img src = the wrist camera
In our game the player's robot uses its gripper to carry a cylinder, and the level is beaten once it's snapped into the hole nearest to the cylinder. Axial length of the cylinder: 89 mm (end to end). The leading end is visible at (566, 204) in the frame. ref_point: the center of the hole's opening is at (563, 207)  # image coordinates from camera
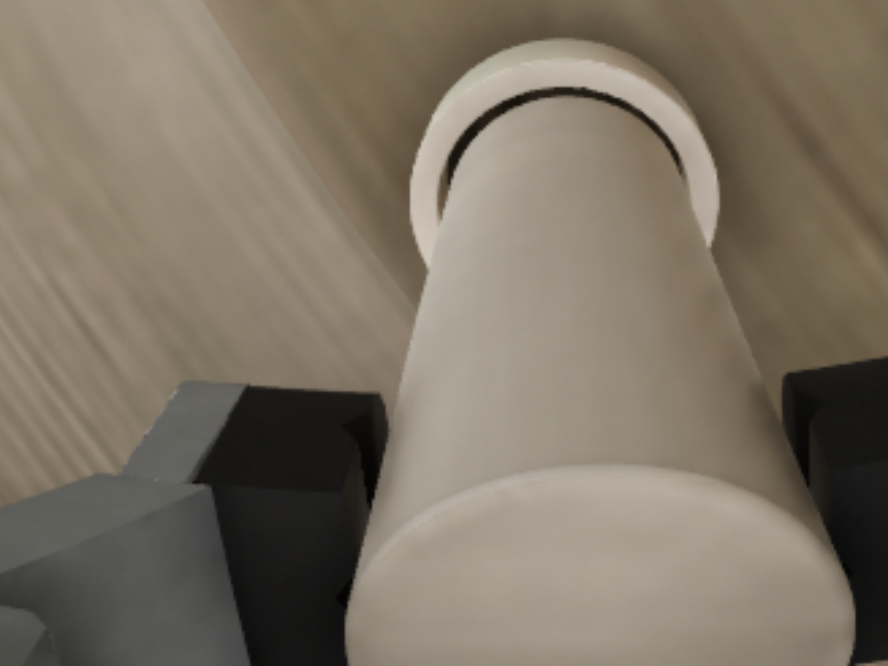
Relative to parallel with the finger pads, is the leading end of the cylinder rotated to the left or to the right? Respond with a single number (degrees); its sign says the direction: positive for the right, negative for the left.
-1

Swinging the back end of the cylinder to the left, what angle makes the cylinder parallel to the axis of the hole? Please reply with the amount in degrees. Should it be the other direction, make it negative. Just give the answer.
0

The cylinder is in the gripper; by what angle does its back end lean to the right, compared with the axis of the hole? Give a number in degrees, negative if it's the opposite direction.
0

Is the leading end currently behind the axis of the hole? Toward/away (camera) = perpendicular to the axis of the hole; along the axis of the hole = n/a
No

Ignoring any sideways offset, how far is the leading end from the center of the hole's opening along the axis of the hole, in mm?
4.1 mm

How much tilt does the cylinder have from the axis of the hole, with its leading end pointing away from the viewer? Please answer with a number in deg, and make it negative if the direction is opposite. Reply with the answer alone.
-1

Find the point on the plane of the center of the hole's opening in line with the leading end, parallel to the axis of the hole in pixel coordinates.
(565, 194)

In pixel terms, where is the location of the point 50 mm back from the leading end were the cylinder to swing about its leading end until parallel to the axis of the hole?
(573, 380)
